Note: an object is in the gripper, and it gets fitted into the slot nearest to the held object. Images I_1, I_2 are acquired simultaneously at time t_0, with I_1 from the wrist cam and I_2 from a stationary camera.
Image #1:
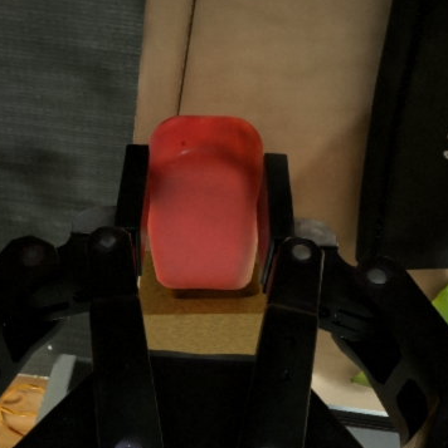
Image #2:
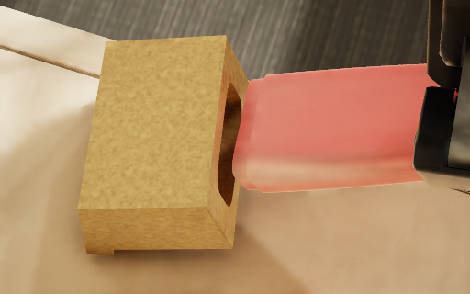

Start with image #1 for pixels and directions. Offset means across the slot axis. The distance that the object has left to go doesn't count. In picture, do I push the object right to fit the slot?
Yes
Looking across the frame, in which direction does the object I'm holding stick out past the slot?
To the left.
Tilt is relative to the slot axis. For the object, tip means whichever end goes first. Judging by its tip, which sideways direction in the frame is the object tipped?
Left
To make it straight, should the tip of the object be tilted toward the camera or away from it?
The tip should be tilted 12.5° toward the camera.
